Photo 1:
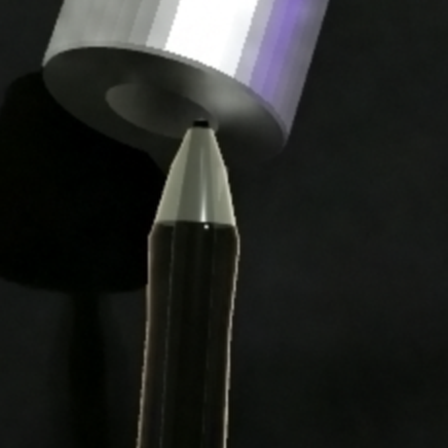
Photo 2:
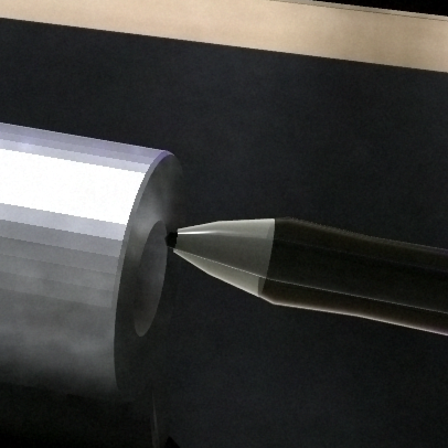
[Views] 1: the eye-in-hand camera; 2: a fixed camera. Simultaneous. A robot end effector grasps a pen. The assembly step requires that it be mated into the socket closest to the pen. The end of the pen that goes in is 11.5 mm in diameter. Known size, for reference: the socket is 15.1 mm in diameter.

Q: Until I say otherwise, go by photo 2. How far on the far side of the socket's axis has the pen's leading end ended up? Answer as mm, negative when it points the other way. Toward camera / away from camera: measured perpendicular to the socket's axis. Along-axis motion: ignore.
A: 3
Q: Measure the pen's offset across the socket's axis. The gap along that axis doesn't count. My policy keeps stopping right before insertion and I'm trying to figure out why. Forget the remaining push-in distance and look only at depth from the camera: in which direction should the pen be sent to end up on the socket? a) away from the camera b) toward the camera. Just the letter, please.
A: b
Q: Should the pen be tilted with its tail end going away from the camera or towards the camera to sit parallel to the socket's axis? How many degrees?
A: 17° towards
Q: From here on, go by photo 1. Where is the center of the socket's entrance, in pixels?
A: (161, 113)
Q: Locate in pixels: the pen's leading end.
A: (201, 118)
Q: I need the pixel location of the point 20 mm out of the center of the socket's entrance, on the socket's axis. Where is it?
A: (115, 256)
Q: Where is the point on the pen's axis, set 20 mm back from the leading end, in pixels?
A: (191, 275)
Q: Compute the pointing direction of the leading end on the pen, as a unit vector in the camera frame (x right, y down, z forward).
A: [0.06, -1.00, -0.02]
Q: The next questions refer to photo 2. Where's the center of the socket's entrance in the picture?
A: (150, 278)
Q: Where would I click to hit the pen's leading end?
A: (164, 238)
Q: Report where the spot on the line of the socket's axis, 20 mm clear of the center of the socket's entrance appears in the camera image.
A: (300, 304)
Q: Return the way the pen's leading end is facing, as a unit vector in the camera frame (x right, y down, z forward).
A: [-0.98, -0.19, -0.09]
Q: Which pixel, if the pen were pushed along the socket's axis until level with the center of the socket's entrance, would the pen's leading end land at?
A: (162, 238)
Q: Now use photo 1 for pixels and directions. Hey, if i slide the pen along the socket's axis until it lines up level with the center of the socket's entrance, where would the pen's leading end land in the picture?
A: (201, 116)
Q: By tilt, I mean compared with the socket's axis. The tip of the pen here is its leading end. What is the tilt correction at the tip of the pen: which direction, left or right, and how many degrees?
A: Right, 14°
